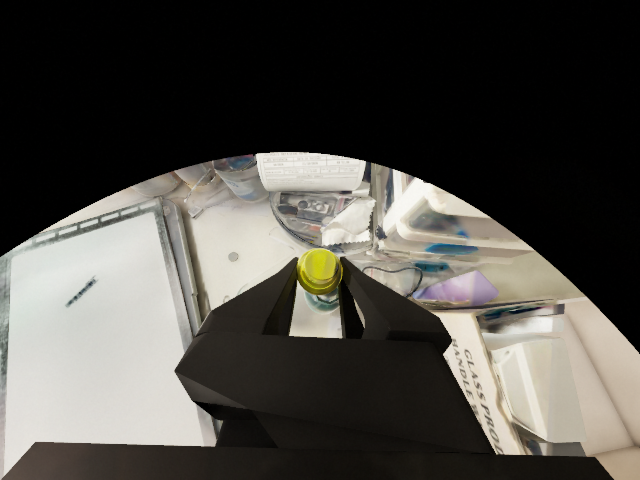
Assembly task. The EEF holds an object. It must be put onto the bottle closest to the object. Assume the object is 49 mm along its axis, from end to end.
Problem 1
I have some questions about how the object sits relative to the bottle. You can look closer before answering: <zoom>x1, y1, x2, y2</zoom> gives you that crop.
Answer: <zoom>250, 230, 350, 330</zoom>
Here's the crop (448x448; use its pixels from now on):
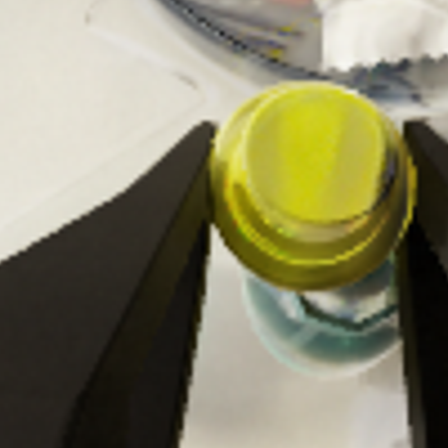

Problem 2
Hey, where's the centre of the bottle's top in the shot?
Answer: (352, 258)

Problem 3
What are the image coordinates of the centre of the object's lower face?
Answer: (304, 199)

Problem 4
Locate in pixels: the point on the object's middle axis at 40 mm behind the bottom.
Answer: (316, 166)

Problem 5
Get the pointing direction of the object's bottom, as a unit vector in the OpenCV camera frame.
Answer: [-0.04, 0.27, 0.96]

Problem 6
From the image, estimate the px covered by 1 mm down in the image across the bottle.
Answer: 6.1

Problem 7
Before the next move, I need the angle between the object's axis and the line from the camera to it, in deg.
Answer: 5.8°

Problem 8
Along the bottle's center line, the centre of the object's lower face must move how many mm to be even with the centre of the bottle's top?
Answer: Hard to tell from nearly end-on: roughly 0 to 15 mm. A side view would settle it.

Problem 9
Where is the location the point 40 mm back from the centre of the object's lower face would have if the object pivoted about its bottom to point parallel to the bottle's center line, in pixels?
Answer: (320, 137)

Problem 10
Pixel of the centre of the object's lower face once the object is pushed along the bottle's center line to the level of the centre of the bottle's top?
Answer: (302, 209)

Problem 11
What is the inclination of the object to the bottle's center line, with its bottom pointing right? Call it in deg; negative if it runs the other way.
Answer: 0.8

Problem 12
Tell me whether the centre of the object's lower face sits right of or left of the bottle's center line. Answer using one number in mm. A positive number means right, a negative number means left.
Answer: -8.4

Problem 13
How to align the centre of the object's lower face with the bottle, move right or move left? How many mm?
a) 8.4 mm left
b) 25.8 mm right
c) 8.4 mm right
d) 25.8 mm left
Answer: c

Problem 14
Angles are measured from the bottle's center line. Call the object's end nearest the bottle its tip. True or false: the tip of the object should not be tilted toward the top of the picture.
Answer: True

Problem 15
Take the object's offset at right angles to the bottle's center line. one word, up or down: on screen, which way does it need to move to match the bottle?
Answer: down

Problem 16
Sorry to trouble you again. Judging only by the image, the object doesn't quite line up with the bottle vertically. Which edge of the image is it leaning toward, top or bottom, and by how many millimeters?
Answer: Top, 8.1 mm
